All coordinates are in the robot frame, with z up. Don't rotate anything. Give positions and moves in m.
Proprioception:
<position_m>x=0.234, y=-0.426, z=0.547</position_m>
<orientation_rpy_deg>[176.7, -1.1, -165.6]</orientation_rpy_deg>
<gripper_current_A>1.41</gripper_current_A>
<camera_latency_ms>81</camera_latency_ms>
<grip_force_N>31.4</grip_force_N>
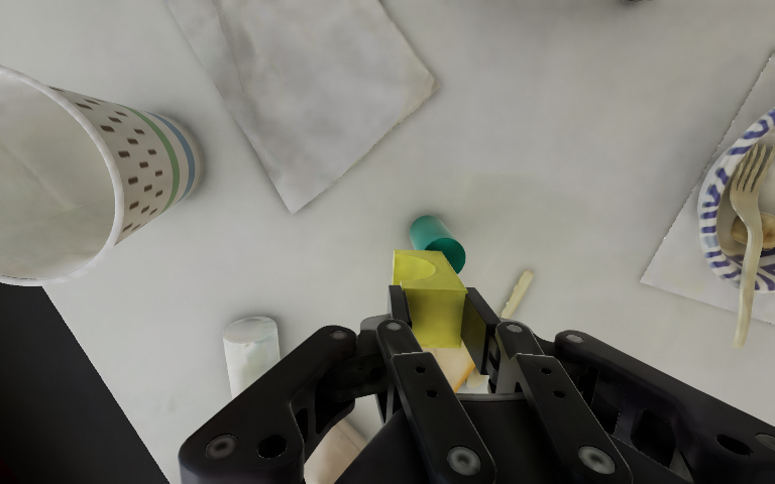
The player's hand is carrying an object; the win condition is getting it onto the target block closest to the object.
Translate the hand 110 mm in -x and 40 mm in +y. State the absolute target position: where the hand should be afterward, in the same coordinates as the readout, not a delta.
x=0.124, y=-0.386, z=0.547
